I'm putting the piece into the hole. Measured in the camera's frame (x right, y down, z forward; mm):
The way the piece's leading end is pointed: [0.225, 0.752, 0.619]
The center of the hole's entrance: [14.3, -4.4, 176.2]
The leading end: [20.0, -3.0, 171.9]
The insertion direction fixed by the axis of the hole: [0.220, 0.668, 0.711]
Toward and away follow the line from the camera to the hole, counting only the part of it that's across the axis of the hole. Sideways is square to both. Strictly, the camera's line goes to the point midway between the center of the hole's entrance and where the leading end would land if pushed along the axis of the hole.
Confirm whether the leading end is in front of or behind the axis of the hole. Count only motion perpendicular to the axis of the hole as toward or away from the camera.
In front
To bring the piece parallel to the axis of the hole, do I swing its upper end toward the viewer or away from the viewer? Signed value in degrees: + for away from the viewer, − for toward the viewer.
-7
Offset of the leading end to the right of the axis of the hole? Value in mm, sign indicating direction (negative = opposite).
5.7
